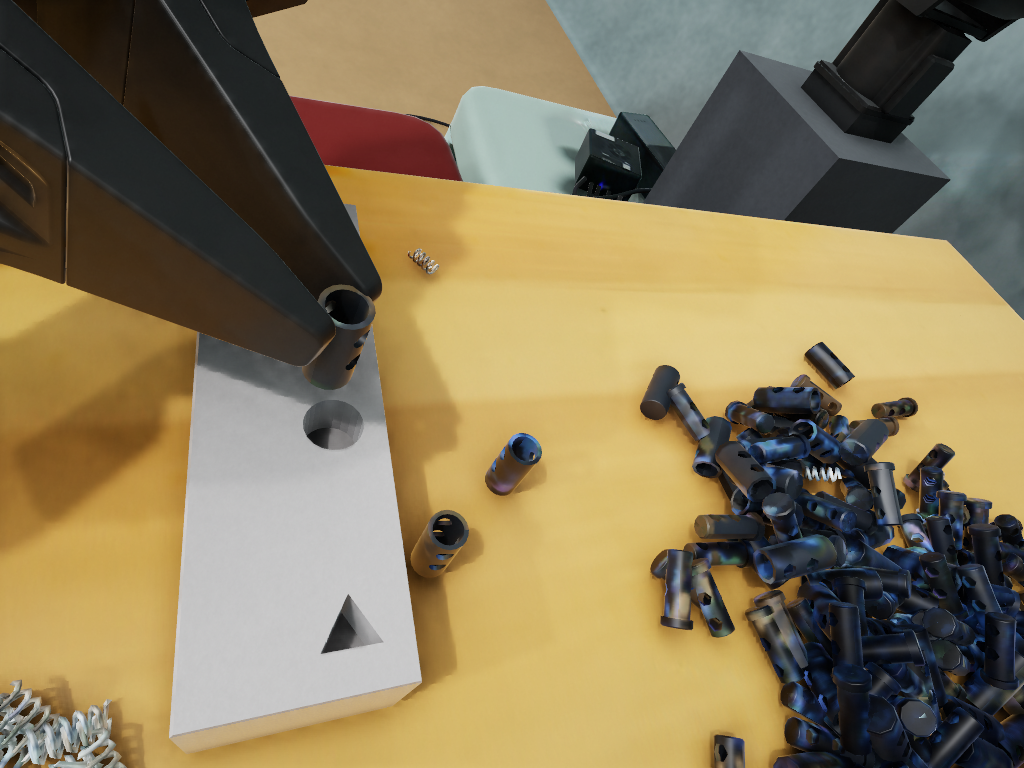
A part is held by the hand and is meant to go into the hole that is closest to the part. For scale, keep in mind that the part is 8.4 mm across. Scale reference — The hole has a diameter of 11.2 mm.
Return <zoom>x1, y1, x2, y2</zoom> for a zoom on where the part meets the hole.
<zoom>200, 240, 420, 460</zoom>
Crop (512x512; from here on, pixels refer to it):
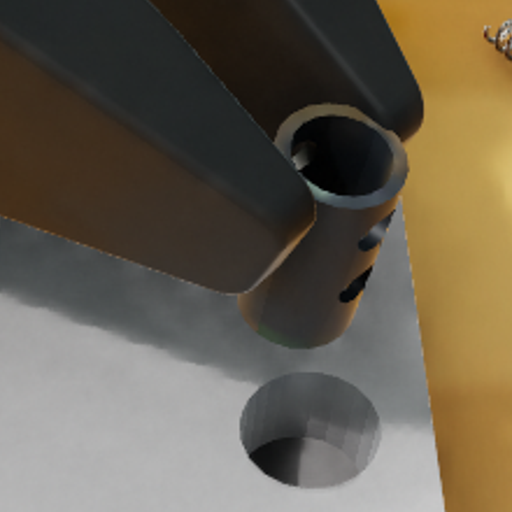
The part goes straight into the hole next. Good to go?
Not yet. Tilt the part's top 5 degrees to the left and 3 degrees away from the viewer, pivoting on its leading end. Shift the part 0.3 cm to the right and 0.1 cm toward the viewer. Then guide it straight in.
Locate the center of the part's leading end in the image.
(295, 302)
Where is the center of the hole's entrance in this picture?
(311, 428)
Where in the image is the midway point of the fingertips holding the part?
(340, 204)
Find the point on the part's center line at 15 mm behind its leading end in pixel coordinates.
(334, 183)
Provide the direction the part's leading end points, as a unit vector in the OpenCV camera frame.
[-0.41, 0.51, 0.75]
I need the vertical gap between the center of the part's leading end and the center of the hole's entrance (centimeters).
1.5 cm
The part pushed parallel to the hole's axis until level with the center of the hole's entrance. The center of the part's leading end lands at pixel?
(278, 408)
